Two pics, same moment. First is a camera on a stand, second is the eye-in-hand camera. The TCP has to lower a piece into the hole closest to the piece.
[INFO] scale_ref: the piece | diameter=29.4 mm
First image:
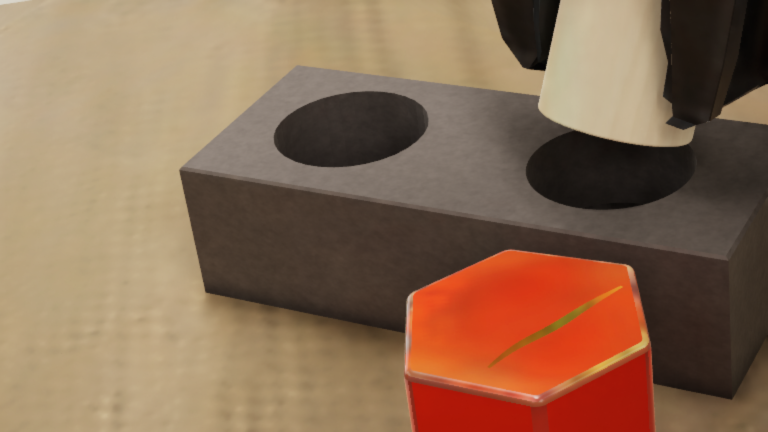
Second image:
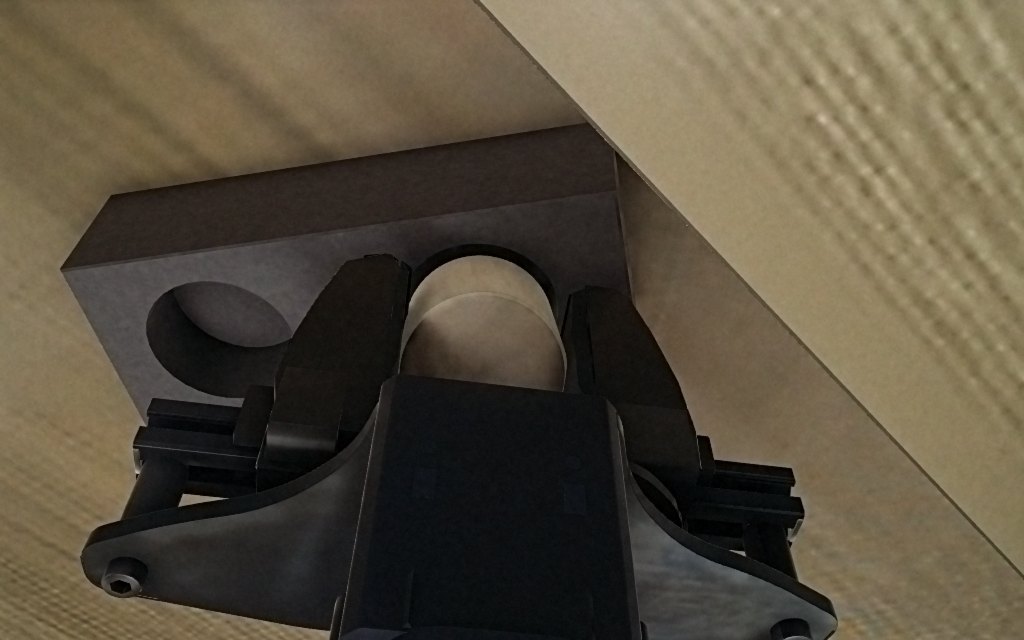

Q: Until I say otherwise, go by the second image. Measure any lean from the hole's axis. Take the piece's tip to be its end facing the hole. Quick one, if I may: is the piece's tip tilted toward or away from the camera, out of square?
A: Away

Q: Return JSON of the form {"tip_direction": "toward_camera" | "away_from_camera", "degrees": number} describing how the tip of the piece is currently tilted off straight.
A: {"tip_direction": "away_from_camera", "degrees": 22}

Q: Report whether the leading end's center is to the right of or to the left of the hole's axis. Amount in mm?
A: 0.2 mm right

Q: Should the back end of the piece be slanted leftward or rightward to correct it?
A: It should be slanted leftward.

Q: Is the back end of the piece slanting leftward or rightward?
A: It slants rightward.

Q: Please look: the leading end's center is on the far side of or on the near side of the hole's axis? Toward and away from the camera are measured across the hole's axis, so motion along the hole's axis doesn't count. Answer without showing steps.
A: near side
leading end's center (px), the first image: (614, 123)
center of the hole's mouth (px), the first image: (610, 165)
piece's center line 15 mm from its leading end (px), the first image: (632, 46)
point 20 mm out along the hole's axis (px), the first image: (604, 70)
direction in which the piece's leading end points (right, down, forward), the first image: [-0.18, 0.94, 0.29]
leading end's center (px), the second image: (479, 327)
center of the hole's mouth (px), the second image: (480, 309)
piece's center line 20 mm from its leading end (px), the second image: (481, 357)
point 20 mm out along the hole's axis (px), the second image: (473, 372)
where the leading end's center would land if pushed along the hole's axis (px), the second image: (482, 302)
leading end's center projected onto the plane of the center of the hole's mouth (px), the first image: (616, 161)

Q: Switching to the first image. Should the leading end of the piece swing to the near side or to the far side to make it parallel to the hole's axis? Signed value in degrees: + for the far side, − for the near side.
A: 16

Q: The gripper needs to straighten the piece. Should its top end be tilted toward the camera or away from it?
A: toward
